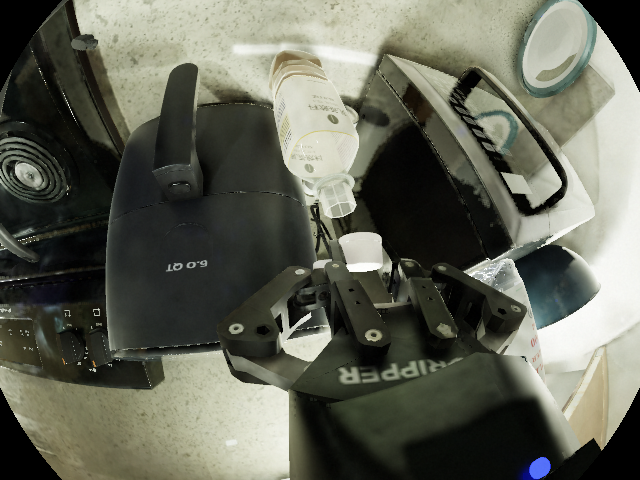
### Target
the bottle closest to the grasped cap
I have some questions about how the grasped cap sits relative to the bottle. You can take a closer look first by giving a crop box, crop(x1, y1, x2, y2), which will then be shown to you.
crop(300, 150, 430, 280)
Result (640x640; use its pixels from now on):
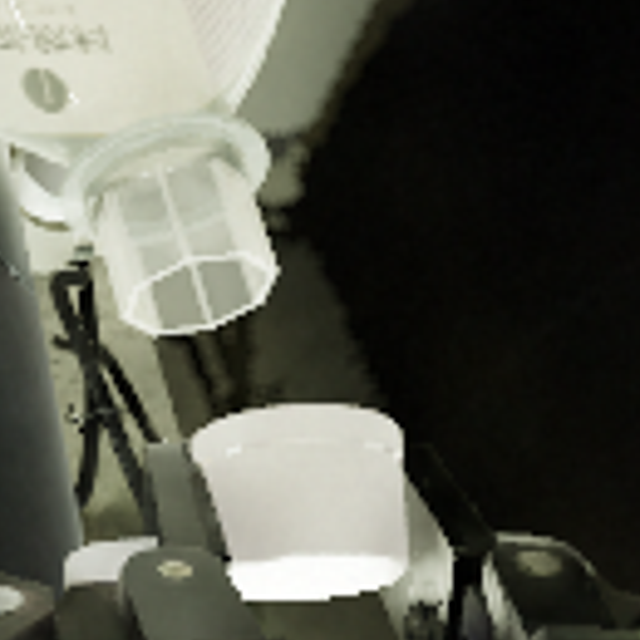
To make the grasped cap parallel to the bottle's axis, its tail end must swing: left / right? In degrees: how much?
right, 13.0°
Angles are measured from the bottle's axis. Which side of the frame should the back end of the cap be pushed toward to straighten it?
Right
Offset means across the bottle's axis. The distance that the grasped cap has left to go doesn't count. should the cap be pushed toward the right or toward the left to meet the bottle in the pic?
toward the left
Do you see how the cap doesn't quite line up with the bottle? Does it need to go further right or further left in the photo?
It needs to go further left.
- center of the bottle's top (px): [200, 295]
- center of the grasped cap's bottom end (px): [295, 440]
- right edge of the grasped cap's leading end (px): [400, 431]
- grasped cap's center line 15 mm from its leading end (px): [301, 545]
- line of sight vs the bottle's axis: 63.2°
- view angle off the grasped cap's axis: 71.9°
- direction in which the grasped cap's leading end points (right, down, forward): [-0.01, -0.95, 0.31]
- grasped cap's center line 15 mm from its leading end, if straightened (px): [326, 540]
